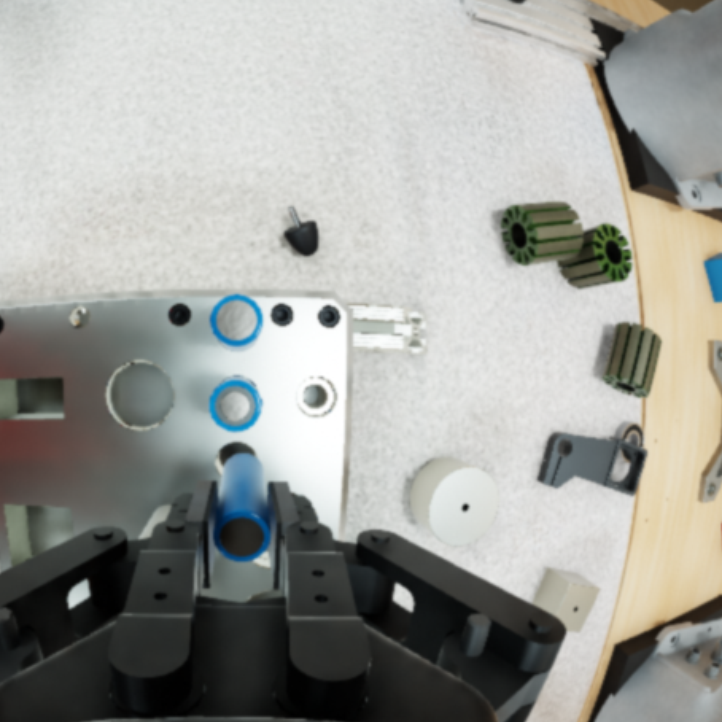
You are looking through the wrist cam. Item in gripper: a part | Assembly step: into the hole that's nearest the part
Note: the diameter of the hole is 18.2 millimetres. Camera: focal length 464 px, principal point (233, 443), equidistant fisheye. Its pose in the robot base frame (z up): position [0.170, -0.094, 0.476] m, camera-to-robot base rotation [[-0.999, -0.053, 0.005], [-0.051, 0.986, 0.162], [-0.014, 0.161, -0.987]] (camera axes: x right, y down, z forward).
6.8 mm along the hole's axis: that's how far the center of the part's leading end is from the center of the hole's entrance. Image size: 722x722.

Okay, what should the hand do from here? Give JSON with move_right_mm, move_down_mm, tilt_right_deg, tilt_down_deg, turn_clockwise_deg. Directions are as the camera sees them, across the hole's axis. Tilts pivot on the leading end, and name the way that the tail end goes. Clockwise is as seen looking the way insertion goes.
{"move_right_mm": -2.9, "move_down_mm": -2.8, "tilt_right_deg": 1, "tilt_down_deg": -6, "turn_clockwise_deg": 0}
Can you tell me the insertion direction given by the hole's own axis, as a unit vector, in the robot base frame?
[0.00, 0.00, -1.00]
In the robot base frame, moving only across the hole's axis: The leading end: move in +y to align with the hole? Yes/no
No
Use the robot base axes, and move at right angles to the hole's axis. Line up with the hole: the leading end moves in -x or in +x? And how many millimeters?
+x, 3 mm
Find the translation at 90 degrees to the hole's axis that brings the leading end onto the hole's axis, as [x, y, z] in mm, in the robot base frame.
[3.1, -2.6, 0.0]
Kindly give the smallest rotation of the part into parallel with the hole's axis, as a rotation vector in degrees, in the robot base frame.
[6, 0, 0]
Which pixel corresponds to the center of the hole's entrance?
(236, 462)
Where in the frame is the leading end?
(243, 472)
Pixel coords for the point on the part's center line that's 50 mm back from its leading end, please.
(242, 519)
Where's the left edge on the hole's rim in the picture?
(216, 462)
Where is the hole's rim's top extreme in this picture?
(236, 442)
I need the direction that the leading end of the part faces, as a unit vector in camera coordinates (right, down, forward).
[0.03, -0.26, 0.96]
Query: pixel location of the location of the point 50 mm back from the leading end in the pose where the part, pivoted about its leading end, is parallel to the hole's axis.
(244, 505)
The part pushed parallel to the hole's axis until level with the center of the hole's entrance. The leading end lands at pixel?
(243, 468)
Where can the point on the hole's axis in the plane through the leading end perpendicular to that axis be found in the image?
(236, 466)
